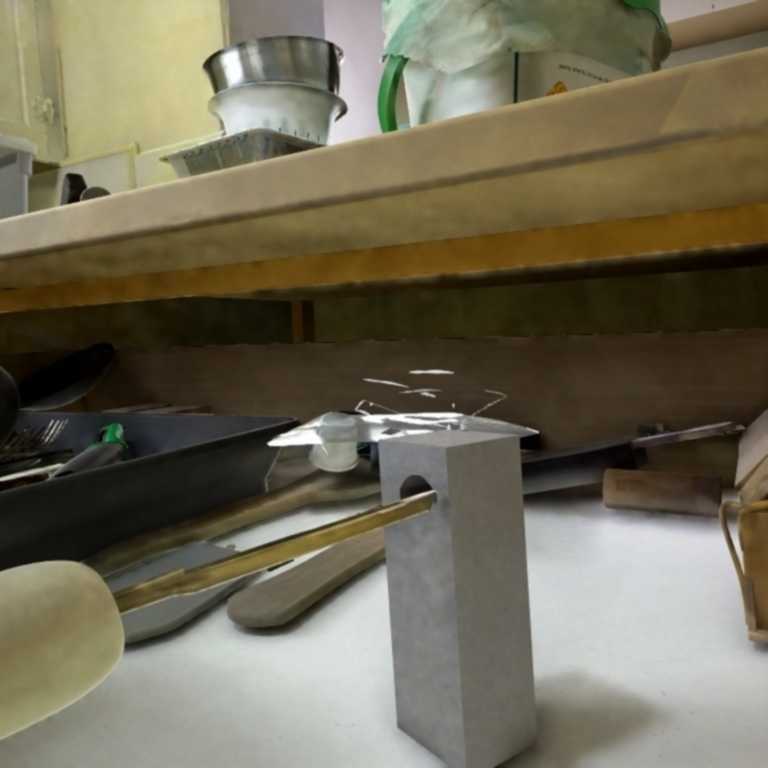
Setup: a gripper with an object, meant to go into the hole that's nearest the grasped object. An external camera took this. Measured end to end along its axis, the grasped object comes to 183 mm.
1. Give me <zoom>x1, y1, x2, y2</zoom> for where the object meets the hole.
<zoom>350, 410, 580, 640</zoom>
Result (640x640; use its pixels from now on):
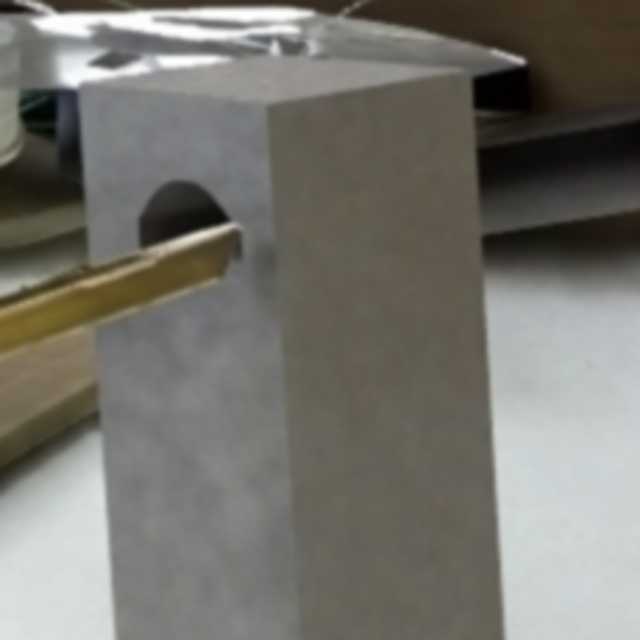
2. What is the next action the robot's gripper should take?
Tilt the object's rear end 7 deg up in the image, pivoting on its leading end. Shift the object 8.2 mm farther from the camera. Then guide it straight in.
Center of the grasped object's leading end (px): (238, 227)
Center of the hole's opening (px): (187, 223)
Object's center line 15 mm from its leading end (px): (93, 285)
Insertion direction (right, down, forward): [0.82, -0.07, 0.56]
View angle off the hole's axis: 54 deg
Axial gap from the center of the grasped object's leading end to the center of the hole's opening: 1.1 mm
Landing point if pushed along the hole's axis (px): (248, 225)
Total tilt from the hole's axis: 7 deg
